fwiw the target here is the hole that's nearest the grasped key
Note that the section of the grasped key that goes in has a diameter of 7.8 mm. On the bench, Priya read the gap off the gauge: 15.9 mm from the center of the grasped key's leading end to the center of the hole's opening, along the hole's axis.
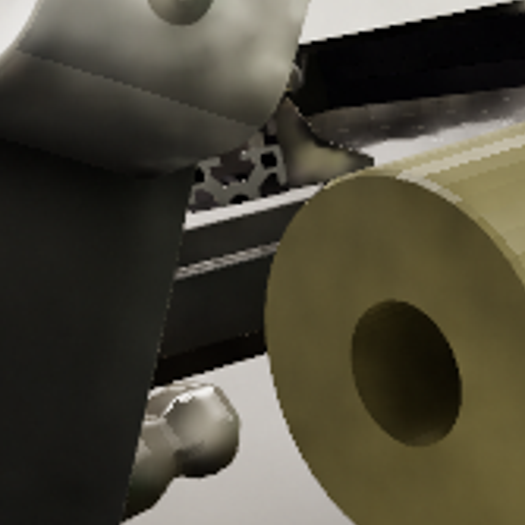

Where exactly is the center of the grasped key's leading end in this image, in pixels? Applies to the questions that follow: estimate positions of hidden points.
(219, 416)
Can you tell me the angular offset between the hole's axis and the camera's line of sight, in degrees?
48.6°
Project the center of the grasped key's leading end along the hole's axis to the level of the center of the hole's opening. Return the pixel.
(394, 346)
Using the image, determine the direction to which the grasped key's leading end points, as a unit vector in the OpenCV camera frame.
[0.63, -0.30, 0.72]
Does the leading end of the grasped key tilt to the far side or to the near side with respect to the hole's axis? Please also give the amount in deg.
near side, 5.7°
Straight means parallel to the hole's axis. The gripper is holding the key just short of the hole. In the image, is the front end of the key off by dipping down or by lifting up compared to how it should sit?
up
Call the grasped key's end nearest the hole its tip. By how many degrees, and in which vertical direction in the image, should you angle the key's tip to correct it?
4.4° down
